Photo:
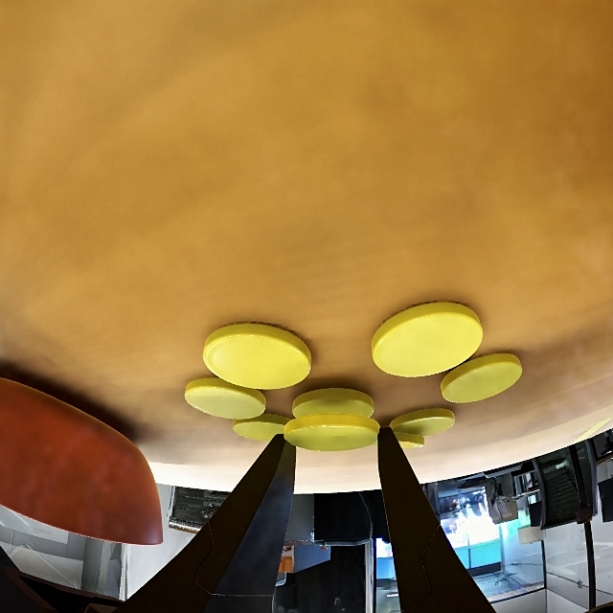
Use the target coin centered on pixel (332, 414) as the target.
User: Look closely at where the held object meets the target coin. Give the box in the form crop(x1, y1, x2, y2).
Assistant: crop(240, 300, 450, 510)
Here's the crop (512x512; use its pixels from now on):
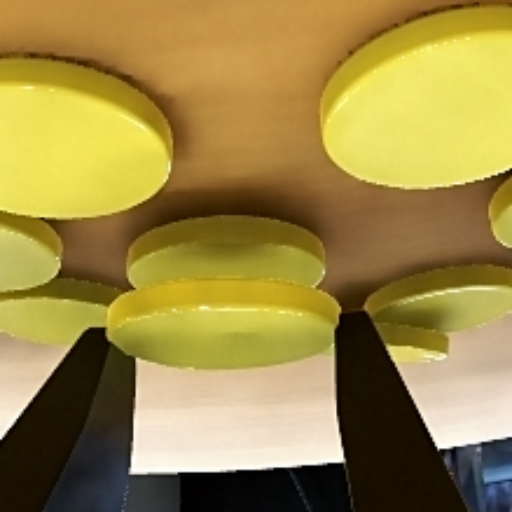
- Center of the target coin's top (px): (225, 279)
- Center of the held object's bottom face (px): (224, 315)
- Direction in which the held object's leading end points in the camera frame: [0.04, -0.77, 0.64]
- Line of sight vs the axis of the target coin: 69°
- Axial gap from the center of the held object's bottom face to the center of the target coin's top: 9.7 mm
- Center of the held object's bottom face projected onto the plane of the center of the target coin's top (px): (223, 243)

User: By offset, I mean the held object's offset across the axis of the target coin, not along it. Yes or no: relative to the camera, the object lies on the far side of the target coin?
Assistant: No

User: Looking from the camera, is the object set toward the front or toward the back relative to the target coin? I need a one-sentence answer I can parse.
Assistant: It is set toward the front.

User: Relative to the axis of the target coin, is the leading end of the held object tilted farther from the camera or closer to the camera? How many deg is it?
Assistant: 0°
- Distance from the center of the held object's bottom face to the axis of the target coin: 13.1 mm
